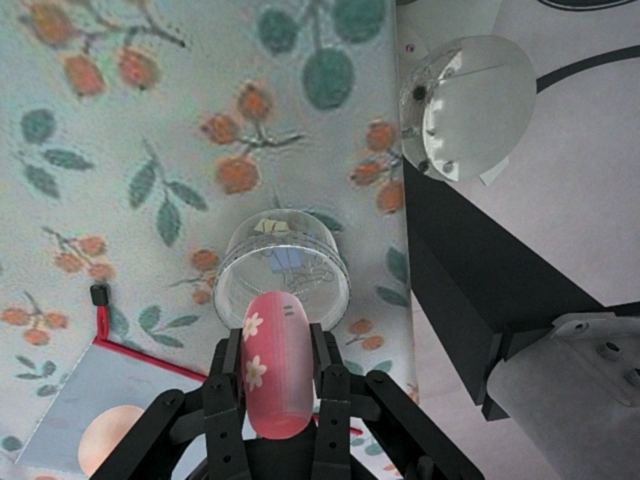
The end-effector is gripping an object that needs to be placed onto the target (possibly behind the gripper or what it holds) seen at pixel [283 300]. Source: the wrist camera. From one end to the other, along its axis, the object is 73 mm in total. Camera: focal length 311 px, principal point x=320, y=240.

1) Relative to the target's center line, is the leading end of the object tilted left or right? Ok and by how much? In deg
4° left

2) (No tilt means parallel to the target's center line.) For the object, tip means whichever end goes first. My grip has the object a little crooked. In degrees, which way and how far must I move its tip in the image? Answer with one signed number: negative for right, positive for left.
-4°

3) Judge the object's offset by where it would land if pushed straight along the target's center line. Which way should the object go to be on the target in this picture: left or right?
right

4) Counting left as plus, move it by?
-6 mm

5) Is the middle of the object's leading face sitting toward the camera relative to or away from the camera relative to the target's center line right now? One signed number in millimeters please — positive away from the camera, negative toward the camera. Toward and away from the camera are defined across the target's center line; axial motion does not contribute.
-6

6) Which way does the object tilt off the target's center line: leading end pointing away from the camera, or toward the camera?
Toward

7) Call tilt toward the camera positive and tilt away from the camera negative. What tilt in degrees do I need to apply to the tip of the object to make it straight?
-11°

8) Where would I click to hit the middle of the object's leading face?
x=274, y=307

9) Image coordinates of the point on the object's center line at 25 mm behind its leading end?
x=276, y=342

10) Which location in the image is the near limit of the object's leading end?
x=275, y=290

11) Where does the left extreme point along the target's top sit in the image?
x=212, y=301

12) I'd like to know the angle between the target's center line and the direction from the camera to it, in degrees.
42

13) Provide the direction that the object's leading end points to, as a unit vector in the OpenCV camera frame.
[-0.16, -0.66, 0.74]

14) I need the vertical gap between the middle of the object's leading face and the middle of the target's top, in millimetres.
13

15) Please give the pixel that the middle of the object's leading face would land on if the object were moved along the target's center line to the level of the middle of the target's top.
x=275, y=294
